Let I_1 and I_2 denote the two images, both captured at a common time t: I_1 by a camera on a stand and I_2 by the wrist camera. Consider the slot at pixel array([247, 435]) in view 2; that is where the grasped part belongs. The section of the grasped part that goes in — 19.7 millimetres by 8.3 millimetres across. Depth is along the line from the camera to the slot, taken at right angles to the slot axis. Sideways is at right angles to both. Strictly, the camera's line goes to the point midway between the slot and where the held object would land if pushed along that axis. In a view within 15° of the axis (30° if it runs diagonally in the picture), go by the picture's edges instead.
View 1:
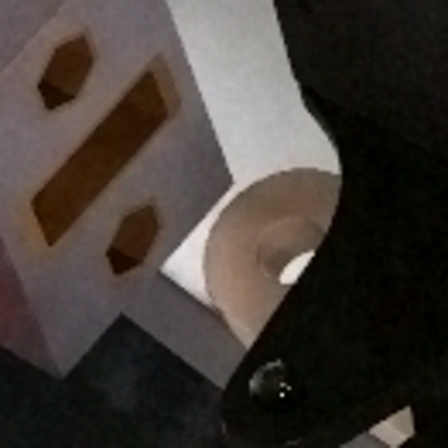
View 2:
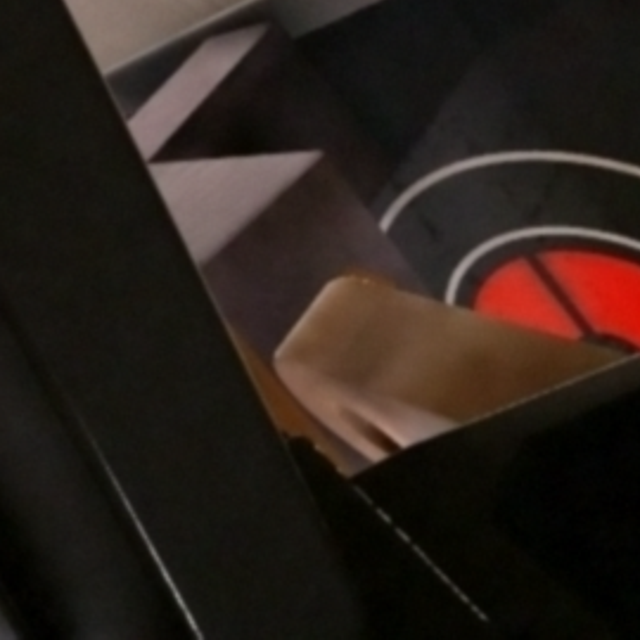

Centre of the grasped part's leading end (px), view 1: (238, 218)
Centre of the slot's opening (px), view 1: (100, 158)
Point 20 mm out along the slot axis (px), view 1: (243, 238)
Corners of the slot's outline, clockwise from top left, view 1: (150, 67), (169, 115), (49, 249), (29, 202)
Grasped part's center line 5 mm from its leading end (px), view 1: (271, 243)
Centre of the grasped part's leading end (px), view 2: (334, 369)
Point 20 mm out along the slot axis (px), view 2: (346, 470)
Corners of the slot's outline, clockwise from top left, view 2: (142, 393), (215, 322), (342, 474), (278, 546)
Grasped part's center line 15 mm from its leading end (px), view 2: (437, 404)
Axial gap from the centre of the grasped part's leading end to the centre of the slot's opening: 14 mm
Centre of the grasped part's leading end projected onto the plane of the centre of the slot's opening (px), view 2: (266, 354)
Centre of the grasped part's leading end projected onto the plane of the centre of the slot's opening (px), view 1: (139, 163)

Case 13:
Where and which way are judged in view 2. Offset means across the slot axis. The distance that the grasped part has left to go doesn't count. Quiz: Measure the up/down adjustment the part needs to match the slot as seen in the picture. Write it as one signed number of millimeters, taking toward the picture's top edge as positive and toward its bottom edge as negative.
-8 mm

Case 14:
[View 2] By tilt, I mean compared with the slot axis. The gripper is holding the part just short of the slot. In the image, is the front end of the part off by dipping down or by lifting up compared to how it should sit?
up

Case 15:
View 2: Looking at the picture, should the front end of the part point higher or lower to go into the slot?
lower

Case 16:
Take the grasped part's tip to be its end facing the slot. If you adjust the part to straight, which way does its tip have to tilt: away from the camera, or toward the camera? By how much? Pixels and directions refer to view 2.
Away from the camera, 6 degrees

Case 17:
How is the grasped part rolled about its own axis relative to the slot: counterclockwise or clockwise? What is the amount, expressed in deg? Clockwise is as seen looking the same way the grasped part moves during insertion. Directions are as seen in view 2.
Counterclockwise, 8°

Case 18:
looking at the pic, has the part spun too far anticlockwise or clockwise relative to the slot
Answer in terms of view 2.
anticlockwise
